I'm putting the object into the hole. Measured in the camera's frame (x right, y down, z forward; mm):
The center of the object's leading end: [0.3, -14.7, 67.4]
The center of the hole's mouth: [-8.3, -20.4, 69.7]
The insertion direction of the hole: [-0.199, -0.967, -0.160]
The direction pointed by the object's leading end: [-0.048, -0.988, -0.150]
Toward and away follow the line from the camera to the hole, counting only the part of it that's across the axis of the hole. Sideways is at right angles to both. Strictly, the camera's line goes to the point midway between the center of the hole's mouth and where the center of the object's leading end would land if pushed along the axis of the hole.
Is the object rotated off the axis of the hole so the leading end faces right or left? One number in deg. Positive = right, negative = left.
8.8

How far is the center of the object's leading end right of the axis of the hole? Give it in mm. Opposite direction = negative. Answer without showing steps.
7.2

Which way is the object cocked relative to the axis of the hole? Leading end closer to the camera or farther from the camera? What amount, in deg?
0.5 degrees farther

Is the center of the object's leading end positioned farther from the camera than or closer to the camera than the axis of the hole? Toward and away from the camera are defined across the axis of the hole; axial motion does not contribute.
Closer
